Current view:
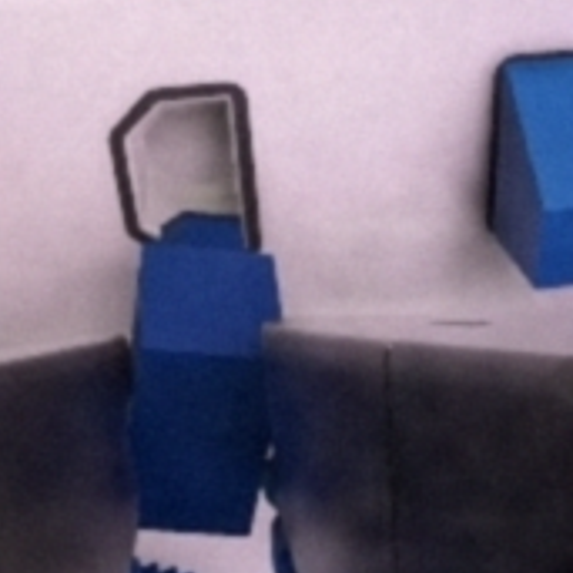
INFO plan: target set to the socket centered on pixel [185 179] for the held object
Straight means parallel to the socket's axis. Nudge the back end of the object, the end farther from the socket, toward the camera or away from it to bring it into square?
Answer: Away from it

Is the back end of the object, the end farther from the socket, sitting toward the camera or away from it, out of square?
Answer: Toward the camera

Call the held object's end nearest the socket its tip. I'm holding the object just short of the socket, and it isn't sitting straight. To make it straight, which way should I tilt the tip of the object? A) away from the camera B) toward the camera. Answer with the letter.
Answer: B

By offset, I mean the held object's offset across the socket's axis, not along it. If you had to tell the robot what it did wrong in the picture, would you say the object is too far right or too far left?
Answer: I'd say it's too far right.

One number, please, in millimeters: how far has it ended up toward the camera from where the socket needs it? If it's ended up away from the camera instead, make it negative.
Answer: -9.9 mm

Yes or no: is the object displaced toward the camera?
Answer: No
